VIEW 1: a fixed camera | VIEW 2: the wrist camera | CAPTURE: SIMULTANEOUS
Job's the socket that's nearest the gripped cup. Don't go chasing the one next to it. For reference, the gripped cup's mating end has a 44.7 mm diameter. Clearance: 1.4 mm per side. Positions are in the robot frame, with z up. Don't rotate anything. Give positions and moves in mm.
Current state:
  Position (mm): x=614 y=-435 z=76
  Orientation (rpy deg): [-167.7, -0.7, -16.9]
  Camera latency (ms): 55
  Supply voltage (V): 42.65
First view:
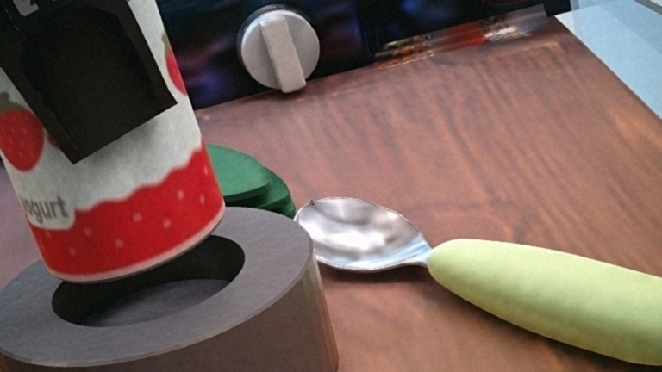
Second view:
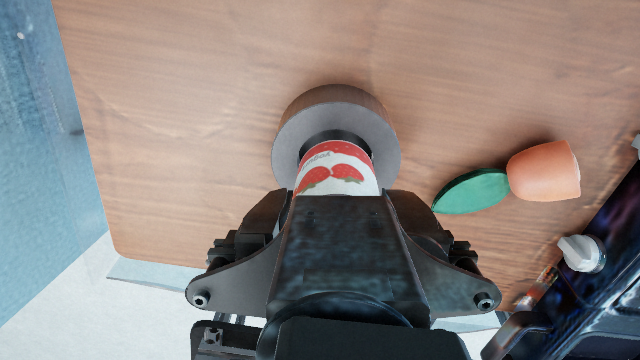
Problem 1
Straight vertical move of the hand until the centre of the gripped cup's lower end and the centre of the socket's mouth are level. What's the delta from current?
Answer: x=0 y=0 z=-11
